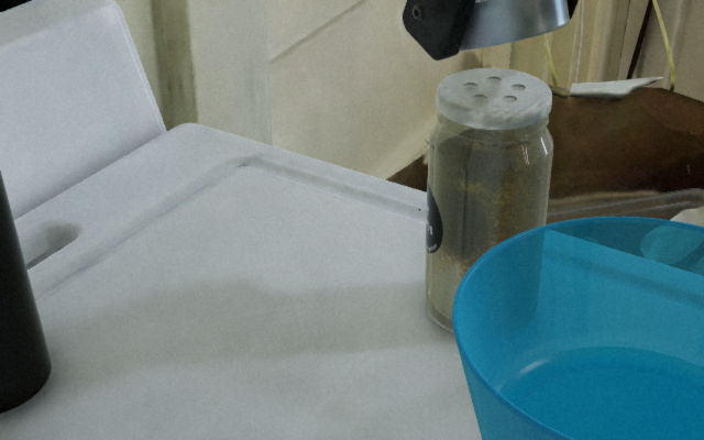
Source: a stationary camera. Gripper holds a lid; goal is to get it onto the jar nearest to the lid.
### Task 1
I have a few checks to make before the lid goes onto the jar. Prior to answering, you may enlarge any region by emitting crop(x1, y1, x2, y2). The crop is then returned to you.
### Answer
crop(410, 0, 650, 240)
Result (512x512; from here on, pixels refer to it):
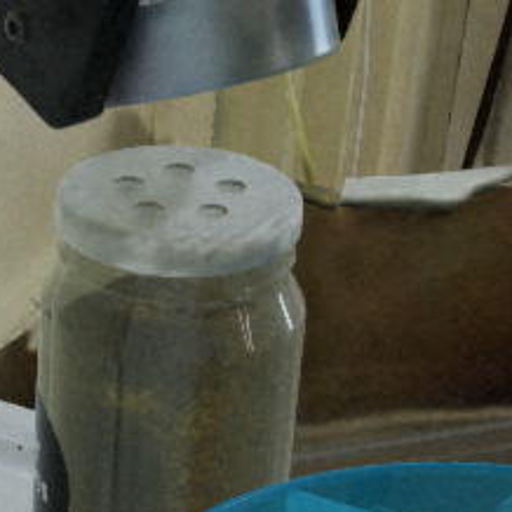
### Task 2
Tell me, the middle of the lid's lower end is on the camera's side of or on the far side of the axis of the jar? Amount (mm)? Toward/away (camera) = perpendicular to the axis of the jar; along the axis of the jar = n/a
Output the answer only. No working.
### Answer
Far side, 1.9 mm
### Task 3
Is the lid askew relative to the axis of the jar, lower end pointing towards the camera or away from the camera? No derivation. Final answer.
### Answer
Towards
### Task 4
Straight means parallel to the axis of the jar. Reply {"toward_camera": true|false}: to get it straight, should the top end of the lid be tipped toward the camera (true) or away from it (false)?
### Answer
{"toward_camera": true}
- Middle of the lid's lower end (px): [194, 78]
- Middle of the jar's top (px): [179, 191]
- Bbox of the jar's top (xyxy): [56, 142, 302, 244]
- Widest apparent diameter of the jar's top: 246 px
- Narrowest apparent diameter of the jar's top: 102 px
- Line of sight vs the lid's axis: 84°
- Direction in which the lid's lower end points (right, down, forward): [0.21, 0.95, 0.25]
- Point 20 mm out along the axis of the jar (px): [187, 70]
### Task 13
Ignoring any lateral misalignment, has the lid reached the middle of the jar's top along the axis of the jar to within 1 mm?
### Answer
No
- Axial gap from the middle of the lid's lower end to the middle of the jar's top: 18.0 mm
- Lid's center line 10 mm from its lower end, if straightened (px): [198, 15]
